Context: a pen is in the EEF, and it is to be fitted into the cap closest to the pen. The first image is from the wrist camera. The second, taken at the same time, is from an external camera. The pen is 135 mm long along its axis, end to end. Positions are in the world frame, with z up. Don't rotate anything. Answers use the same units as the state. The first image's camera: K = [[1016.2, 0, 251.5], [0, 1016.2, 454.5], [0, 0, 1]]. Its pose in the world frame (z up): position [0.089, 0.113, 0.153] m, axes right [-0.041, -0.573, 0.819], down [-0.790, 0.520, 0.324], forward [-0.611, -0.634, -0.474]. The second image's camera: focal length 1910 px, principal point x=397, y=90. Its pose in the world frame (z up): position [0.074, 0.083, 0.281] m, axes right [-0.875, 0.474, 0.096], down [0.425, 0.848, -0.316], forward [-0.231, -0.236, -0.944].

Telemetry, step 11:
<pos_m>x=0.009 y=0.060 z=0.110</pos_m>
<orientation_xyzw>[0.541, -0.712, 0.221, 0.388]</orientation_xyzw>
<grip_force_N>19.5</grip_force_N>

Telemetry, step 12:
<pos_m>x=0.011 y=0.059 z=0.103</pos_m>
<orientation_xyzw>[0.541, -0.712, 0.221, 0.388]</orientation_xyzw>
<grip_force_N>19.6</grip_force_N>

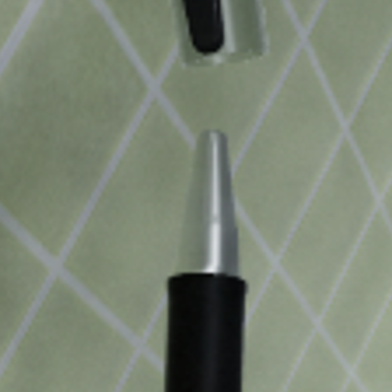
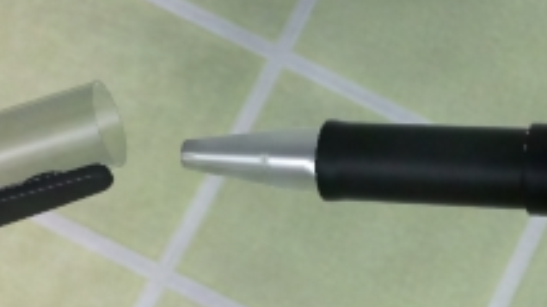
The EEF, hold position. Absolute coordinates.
x=0.011 y=0.059 z=0.103
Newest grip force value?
19.6 N
